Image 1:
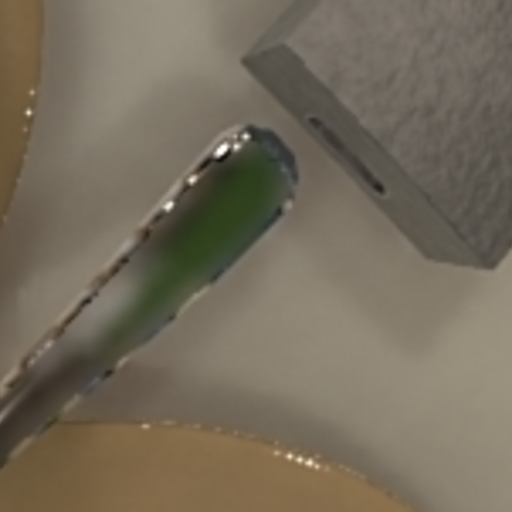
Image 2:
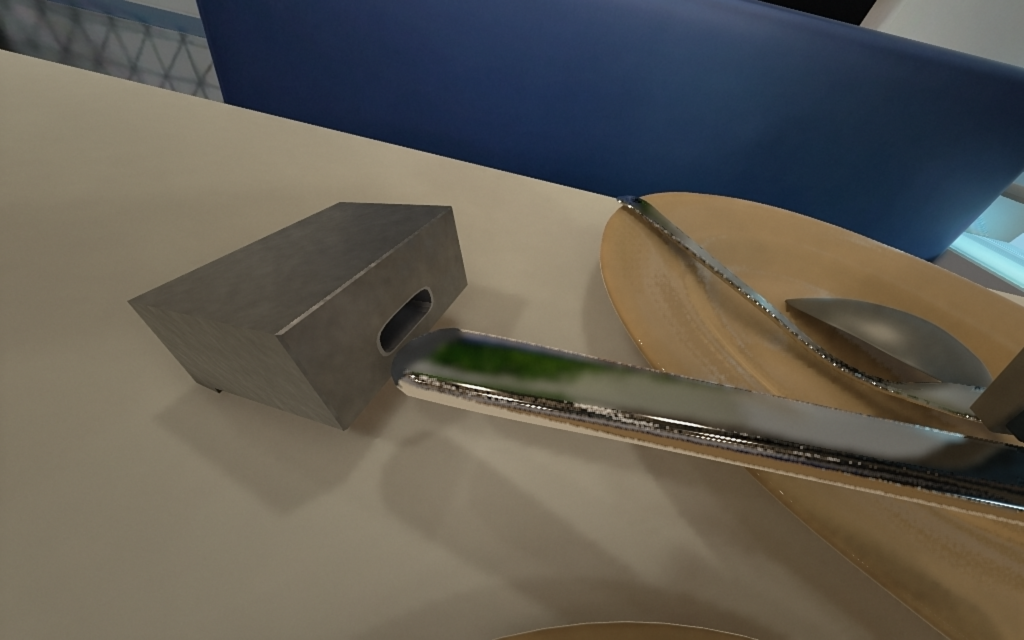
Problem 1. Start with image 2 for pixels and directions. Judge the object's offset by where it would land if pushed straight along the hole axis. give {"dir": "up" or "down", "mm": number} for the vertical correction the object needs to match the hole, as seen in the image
{"dir": "up", "mm": 8}
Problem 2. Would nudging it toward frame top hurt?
No
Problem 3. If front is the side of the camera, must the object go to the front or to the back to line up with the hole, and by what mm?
To the back, 9 mm.
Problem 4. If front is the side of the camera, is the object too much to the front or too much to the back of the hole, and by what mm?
Too much to the front, 9 mm.
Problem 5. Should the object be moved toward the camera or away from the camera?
away from the camera
